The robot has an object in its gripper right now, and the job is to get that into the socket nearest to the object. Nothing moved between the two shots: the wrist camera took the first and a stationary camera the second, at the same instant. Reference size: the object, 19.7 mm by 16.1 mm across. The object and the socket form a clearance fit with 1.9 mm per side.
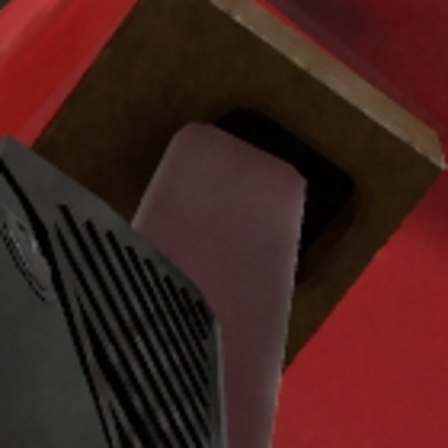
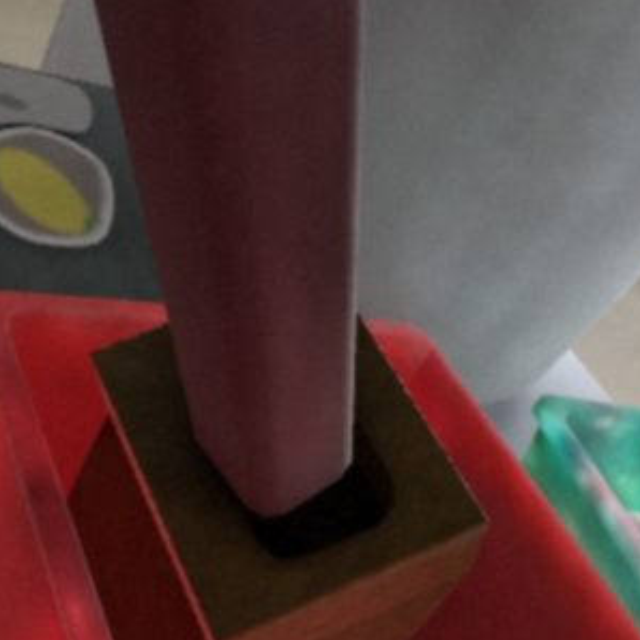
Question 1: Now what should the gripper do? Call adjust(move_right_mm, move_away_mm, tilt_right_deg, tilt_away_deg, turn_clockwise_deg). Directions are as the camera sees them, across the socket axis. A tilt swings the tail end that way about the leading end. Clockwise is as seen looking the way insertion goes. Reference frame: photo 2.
adjust(4.1, -3.2, 2, -2, 10)
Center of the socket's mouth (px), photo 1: (263, 200)
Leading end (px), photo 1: (225, 195)
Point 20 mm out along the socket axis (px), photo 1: (259, 249)
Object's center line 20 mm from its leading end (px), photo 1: (211, 243)
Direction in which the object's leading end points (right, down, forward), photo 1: [0.07, -0.22, 0.97]
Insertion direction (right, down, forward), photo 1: [0.03, -0.22, 0.97]
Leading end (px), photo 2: (270, 441)
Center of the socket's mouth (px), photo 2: (301, 464)
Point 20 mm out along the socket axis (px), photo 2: (302, 391)
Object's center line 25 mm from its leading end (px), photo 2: (259, 339)
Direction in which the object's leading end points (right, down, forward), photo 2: [0.09, 0.57, 0.82]
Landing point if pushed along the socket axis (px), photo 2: (270, 443)
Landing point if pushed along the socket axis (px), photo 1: (225, 194)
